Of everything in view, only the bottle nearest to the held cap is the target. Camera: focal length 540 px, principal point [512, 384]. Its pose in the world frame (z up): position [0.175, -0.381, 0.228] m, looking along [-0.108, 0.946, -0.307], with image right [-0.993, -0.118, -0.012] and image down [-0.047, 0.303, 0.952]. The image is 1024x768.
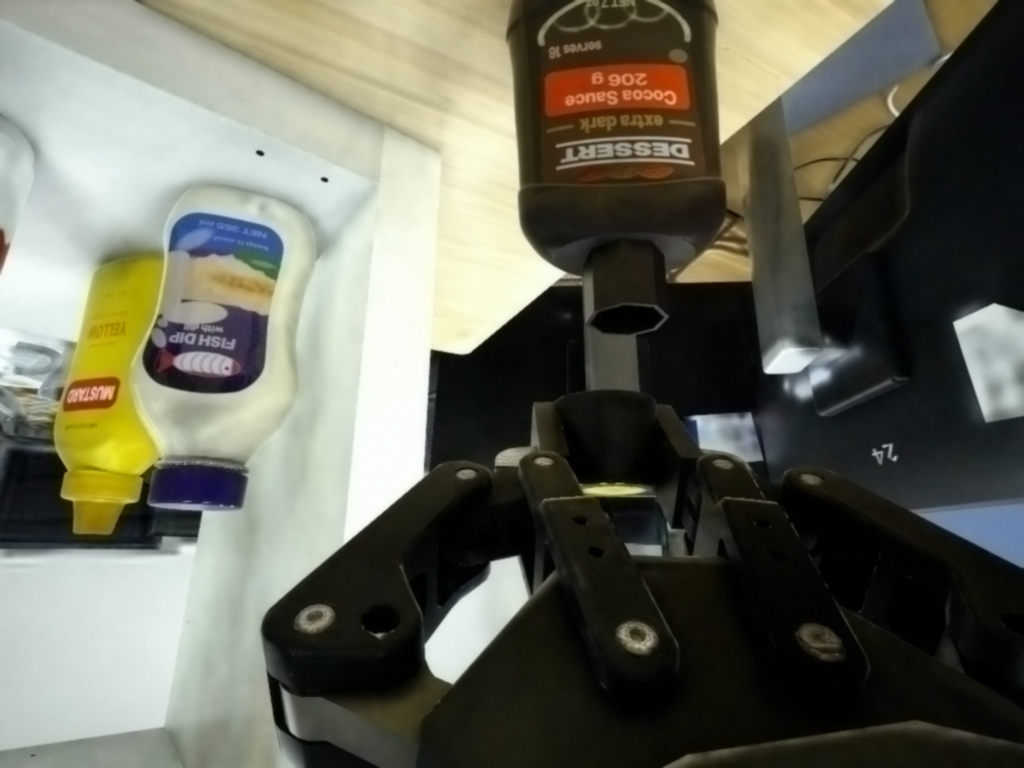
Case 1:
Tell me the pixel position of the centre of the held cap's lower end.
[603, 404]
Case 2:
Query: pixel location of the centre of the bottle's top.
[626, 320]
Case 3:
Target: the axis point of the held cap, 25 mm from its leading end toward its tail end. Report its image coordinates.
[606, 485]
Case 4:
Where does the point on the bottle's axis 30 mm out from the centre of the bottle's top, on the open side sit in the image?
[632, 410]
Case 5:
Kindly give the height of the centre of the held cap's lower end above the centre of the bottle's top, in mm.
27.3 mm
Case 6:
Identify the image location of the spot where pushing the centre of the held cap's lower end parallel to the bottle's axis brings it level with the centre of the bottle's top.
[600, 324]
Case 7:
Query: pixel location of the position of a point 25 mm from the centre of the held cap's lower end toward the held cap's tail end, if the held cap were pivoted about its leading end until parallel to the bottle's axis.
[606, 485]
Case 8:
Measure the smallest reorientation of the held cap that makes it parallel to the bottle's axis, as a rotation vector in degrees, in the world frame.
[0, 0, 0]
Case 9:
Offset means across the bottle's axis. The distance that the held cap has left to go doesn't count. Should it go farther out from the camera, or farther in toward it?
Farther in toward the camera, 1.4 mm.
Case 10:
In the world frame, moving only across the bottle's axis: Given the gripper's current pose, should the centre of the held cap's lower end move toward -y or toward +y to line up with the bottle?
-y
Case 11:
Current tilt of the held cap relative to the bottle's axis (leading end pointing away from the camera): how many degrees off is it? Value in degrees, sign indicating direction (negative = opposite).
0
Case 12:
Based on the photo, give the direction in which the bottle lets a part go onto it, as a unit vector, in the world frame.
[0.00, 0.00, -1.00]
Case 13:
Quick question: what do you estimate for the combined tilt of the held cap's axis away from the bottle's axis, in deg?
0 deg
